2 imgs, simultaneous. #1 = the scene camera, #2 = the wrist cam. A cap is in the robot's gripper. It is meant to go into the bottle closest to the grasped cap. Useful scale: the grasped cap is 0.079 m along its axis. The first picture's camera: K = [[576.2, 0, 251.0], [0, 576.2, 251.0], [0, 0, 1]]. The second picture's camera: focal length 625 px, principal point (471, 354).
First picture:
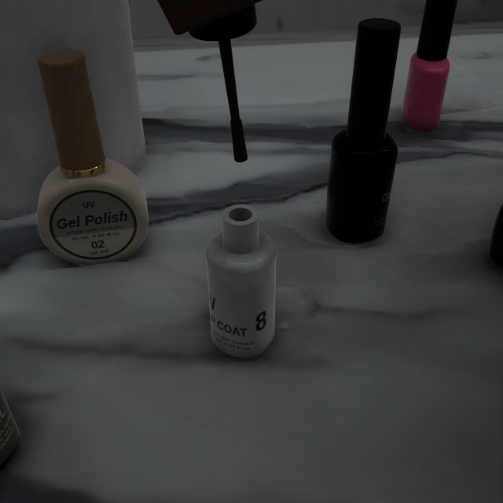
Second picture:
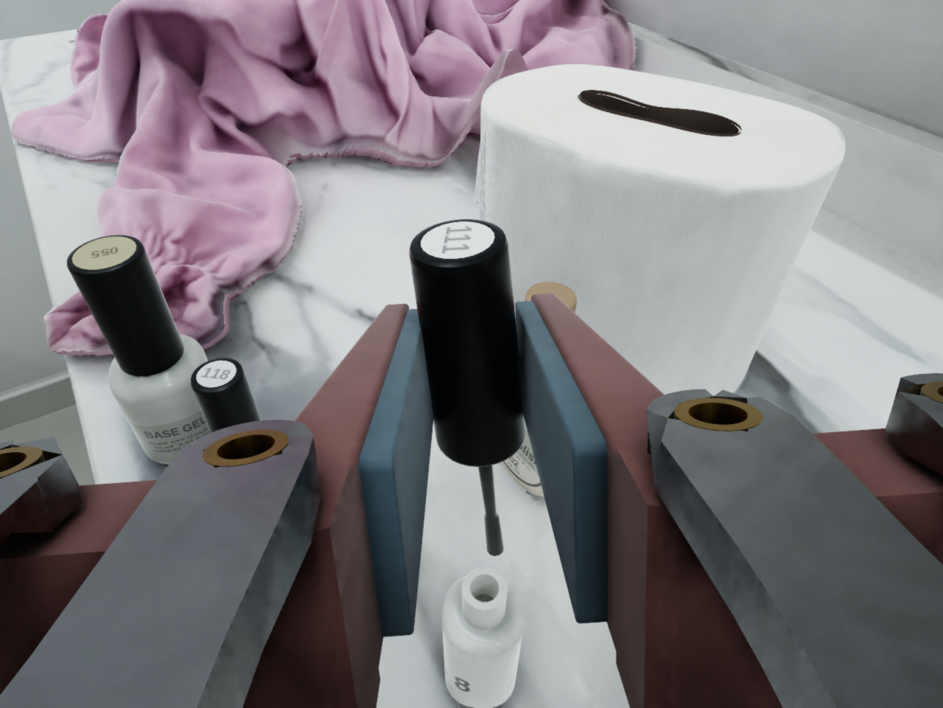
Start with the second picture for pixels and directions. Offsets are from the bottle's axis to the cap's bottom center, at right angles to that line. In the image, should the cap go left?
Yes
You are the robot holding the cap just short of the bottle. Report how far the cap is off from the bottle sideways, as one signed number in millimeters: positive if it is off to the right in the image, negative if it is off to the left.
+2.0 mm
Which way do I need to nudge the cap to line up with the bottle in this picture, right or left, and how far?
Left, 2.0 mm
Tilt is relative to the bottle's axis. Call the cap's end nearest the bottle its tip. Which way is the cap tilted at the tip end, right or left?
Right
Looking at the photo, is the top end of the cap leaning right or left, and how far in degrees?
Left, 6.2°
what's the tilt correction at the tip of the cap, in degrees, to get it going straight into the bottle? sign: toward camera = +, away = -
-3.2°
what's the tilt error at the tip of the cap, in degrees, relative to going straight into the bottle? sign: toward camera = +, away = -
+3.2°
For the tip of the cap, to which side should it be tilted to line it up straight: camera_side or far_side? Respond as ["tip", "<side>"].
["tip", "far_side"]
